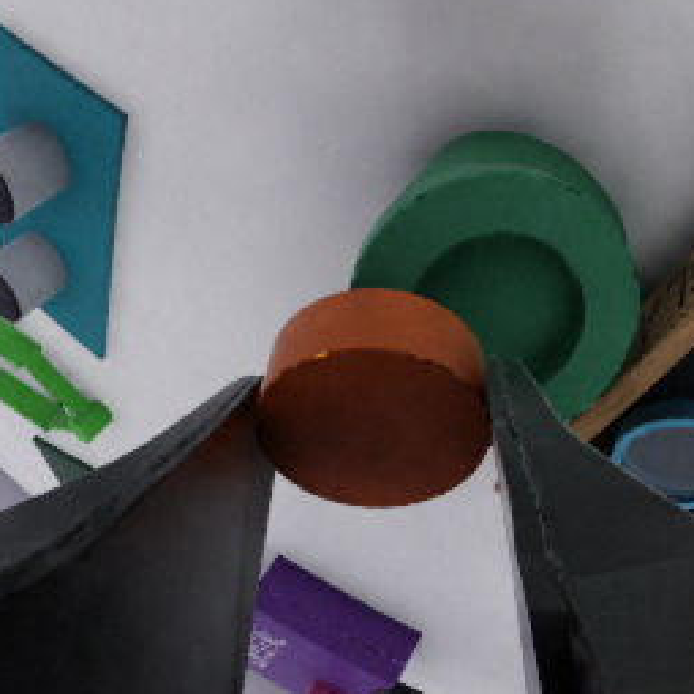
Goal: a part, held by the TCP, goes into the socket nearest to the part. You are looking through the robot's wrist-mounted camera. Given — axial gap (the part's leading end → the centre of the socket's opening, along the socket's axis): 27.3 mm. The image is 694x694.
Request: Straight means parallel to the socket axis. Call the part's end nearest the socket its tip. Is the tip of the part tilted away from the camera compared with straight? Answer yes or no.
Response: no
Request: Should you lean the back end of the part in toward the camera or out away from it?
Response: toward
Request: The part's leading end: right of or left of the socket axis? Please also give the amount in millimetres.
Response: 23.7 mm left
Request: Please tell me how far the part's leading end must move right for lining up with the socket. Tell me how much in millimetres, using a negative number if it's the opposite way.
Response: +23.7
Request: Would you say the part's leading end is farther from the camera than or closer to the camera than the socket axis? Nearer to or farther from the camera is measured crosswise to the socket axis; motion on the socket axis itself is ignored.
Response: Closer
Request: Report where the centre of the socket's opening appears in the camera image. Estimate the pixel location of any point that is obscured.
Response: (497, 320)
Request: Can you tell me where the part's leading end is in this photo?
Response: (376, 374)
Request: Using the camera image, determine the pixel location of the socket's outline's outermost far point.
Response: (508, 398)
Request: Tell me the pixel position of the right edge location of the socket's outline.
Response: (585, 301)
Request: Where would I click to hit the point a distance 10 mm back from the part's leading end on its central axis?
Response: (373, 416)
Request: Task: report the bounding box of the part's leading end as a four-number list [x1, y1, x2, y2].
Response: [271, 287, 484, 445]
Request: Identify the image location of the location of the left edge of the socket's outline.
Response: (407, 337)
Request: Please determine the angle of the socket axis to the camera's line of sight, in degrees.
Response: 23
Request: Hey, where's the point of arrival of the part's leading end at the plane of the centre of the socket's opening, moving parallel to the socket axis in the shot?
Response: (379, 316)
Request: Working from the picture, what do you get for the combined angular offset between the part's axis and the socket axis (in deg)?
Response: 16
